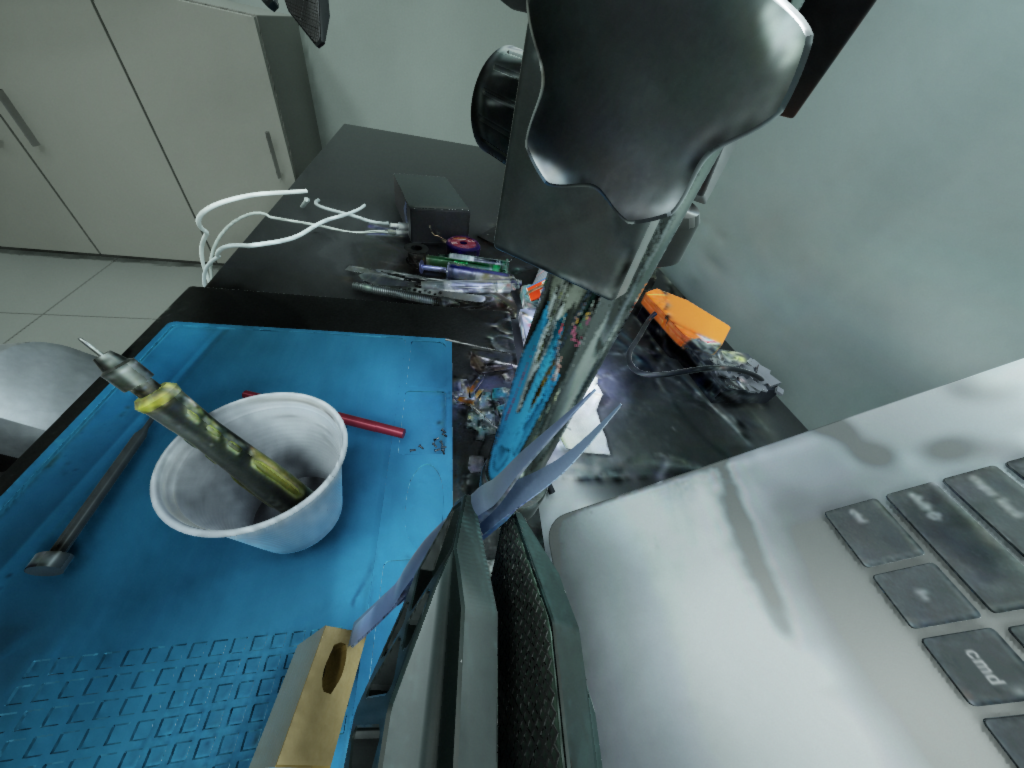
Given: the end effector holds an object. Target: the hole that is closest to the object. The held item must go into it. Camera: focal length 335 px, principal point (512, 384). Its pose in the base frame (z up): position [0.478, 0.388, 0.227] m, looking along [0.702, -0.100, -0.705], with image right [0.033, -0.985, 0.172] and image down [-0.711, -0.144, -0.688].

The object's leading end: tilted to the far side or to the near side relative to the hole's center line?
near side

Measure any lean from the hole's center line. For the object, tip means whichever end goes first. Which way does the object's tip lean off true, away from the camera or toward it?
Toward

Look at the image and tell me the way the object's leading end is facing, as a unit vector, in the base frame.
[-0.18, 0.44, -0.88]

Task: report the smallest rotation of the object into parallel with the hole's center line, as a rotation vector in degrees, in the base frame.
[1, -5, -3]

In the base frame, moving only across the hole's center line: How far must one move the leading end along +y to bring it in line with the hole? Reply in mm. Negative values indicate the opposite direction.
2

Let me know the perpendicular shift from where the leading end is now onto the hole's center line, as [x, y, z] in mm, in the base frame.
[-9.6, 1.9, 2.0]

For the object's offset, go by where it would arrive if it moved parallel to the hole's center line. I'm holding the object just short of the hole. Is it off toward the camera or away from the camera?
It's off away from the camera.

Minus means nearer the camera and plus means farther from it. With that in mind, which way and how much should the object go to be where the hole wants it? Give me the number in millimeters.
-7 mm
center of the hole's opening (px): (334, 666)
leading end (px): (352, 634)
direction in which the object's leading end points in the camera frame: [-0.59, 0.67, 0.45]
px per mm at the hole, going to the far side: 3.3
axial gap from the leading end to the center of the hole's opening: 2 mm
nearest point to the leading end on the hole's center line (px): (336, 666)
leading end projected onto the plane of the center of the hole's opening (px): (350, 635)
